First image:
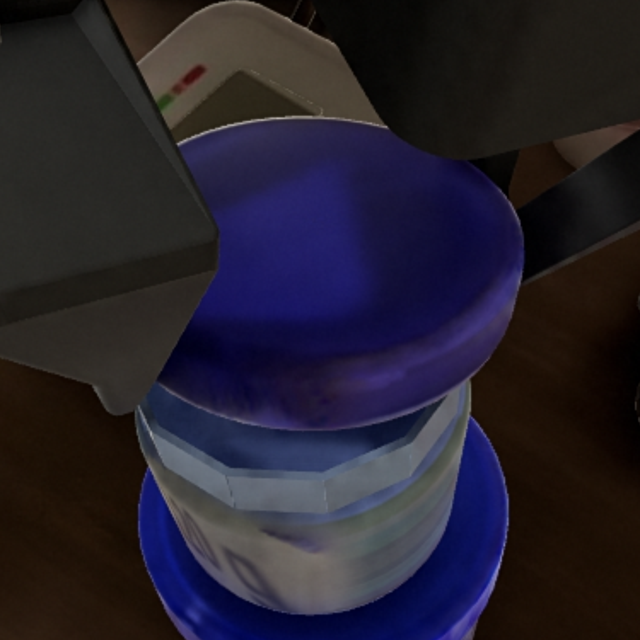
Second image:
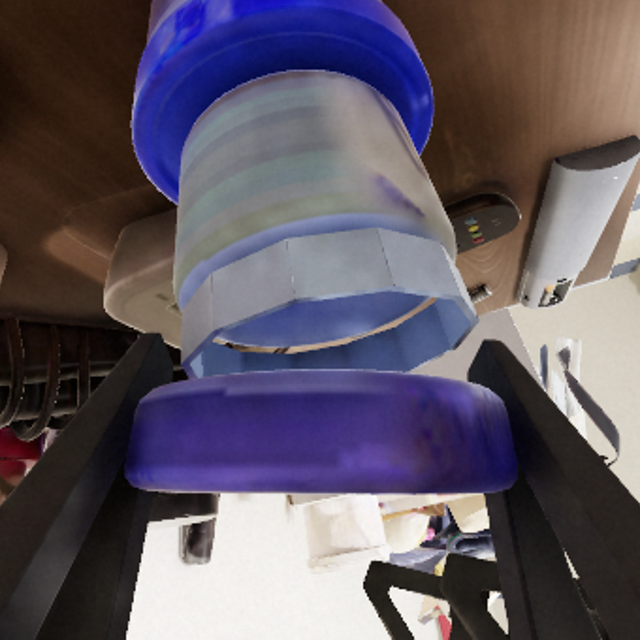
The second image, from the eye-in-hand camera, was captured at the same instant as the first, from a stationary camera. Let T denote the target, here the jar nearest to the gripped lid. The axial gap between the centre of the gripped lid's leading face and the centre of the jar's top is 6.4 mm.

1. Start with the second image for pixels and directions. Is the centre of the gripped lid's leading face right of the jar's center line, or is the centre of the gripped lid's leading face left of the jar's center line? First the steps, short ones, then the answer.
Leading end at (321, 395), jar at (332, 355)
Gap along the axis ≈ 6.4 mm
Pushed straight on, it lands at (315, 358)
Its miss has a component of 17.5 px left
Scale that way ≈ 5.44 px/mm
Offset = 17.5 / 5.44 = 3.2 mm
=> Left
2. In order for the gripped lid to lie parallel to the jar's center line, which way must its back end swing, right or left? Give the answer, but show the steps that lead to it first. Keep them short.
Leading end at (321, 395)
10 mm back along its center line: (321, 462)
If it were straight, that would be at (332, 461)
The difference has a component of 10.8 px left
At about 6.19 px/mm, that's 10.8 / 6.19 = 1.7 mm
Its back end leans asin(1.7 / 10) = 10° that way, so its leading end points right
=> Right
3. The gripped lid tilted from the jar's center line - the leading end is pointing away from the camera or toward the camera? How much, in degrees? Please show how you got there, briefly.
If it were straight, the gripped lid would be seen about 77° from end-on
It's seen about 83° from end-on
Its back end leans 83 - 77 = 6° away from the camera, so its leading end points toward the camera
=> Toward, 6°
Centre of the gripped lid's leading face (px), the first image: (308, 297)
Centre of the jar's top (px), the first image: (293, 332)
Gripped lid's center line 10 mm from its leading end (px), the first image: (311, 240)
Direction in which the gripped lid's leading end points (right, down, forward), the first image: [-0.05, 0.61, 0.79]
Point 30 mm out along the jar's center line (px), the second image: (372, 568)
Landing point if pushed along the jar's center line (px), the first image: (311, 324)
